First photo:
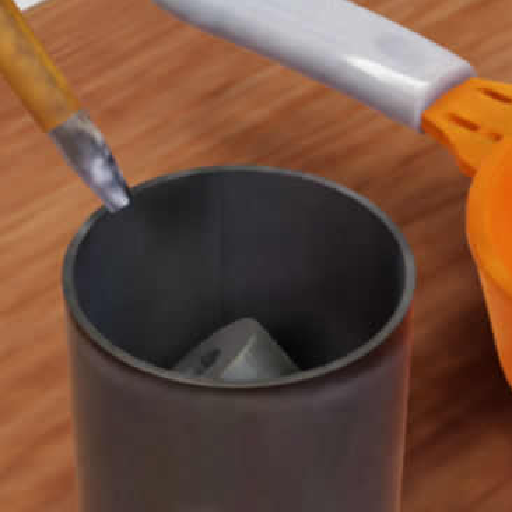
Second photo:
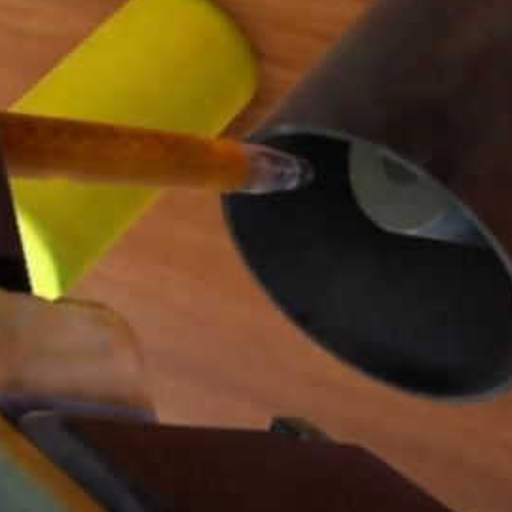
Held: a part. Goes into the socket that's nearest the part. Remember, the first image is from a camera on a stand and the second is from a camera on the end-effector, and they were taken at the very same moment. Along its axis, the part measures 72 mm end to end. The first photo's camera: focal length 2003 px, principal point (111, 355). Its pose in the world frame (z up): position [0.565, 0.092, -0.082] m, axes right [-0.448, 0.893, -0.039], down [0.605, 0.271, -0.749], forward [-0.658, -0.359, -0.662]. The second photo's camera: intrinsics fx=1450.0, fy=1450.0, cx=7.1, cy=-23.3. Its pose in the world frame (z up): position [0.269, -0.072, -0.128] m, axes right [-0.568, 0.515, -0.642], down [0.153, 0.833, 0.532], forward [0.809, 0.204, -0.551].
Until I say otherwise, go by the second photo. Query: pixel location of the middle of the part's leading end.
(302, 173)
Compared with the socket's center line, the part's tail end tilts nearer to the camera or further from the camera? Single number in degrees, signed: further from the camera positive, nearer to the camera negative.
-6
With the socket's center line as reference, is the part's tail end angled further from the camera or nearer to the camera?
Nearer
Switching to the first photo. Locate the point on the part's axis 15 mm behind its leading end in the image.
(53, 104)
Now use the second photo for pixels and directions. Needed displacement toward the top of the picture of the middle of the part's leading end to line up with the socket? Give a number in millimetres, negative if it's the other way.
4.0
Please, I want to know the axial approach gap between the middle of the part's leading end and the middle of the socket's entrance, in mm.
22.2
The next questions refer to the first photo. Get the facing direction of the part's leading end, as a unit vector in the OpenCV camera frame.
[0.57, 0.80, 0.21]
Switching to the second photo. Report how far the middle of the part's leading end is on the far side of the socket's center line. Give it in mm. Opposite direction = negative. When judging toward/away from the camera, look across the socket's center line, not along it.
-4.9
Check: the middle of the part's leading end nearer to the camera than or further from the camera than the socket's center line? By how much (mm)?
4.9 mm nearer
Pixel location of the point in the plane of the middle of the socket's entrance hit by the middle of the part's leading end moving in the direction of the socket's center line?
(428, 196)
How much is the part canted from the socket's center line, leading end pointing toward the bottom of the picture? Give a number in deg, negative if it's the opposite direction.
-3
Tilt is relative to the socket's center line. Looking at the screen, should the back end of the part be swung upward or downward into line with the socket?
upward
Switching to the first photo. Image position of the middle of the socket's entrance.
(199, 367)
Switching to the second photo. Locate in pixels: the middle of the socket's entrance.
(403, 158)
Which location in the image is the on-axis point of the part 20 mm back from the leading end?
(183, 162)
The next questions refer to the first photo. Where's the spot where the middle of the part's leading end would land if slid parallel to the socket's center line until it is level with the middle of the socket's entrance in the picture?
(237, 335)
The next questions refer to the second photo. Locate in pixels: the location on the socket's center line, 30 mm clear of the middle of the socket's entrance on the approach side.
(230, 124)
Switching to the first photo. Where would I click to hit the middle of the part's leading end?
(122, 204)
